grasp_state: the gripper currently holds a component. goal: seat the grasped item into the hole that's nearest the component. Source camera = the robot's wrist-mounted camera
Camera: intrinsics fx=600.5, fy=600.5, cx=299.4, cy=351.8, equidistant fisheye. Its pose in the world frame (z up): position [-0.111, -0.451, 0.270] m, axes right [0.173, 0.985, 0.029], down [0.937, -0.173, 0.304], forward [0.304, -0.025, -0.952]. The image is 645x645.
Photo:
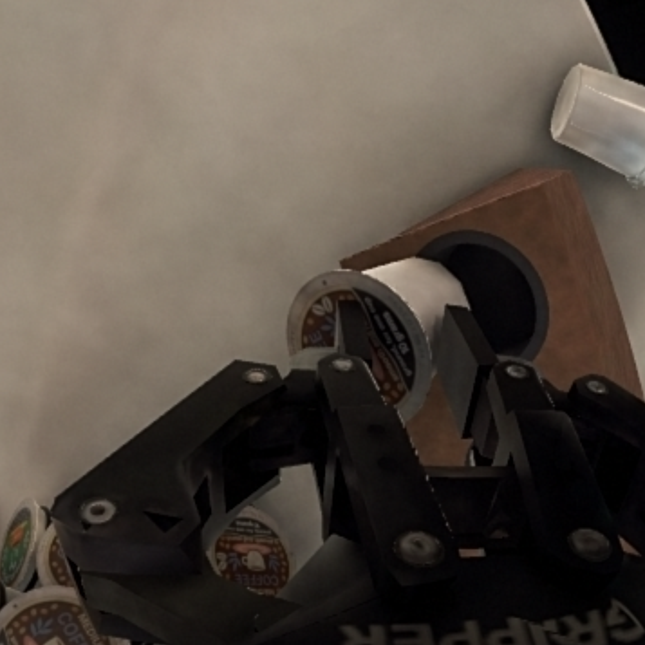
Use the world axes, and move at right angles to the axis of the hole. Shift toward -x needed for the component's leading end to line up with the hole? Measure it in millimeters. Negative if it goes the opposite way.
-0.7
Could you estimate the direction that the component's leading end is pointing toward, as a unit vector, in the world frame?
[-0.01, 0.64, -0.77]
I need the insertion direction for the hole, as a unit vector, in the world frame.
[0.00, 0.63, -0.78]
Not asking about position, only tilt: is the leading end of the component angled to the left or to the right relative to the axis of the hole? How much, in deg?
right, 1°
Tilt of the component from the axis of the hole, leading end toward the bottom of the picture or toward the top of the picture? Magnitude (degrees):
up, 1°
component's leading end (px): (422, 307)
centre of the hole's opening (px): (472, 308)
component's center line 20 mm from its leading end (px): (395, 325)
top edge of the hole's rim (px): (479, 244)
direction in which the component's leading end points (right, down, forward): [0.60, -0.35, 0.72]
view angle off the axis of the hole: 27°
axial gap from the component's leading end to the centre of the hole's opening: 2.5 mm
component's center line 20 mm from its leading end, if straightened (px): (396, 325)
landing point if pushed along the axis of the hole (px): (425, 305)
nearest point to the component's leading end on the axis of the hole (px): (470, 310)
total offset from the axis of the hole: 18.1 mm
